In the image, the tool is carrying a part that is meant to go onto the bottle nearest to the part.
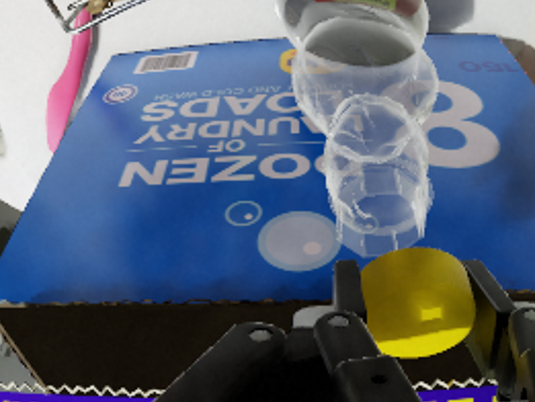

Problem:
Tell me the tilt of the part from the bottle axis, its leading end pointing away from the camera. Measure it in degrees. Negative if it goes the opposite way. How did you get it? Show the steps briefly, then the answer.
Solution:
If it were straight, the part would be seen about 50° from end-on
It's seen about 50° from end-on
Its tail end leans 50 - 50 = 0°
Final answer: 0
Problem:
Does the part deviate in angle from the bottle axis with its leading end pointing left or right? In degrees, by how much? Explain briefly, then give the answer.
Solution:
Leading end at (411, 286)
10 mm back along its center line: (415, 312)
If it were straight, that would be at (415, 312)
The difference has a component of 0.5 px right
At about 3.4 px/mm, that's 0.5 / 3.4 = 0.1 mm
Its tail end leans asin(0.1 / 10) = 1° that way, so its leading end points left
Final answer: Left, 1°
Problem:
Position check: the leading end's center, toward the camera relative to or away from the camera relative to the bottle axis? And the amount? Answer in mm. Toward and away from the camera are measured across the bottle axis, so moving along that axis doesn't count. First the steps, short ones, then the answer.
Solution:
Leading end at (411, 286), bottle at (381, 226)
Gap along the axis ≈ 19.9 mm
Pushed straight on, it lands at (403, 240)
Its miss has a component of 17.7 px away from the camera
Scale that way ≈ 2.19 px/mm
Offset = 17.7 / 2.19 = 8.1 mm
Final answer: Away, 8.1 mm
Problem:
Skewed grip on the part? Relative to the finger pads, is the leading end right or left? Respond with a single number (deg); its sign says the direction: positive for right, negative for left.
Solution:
-1
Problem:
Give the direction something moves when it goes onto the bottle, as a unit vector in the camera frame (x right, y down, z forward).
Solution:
[0.02, -0.70, 0.72]
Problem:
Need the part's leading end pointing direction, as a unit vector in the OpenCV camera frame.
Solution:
[0.01, -0.68, 0.73]
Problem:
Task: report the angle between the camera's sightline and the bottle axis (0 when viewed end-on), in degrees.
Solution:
44°
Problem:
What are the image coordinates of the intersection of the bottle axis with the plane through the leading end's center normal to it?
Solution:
(387, 272)
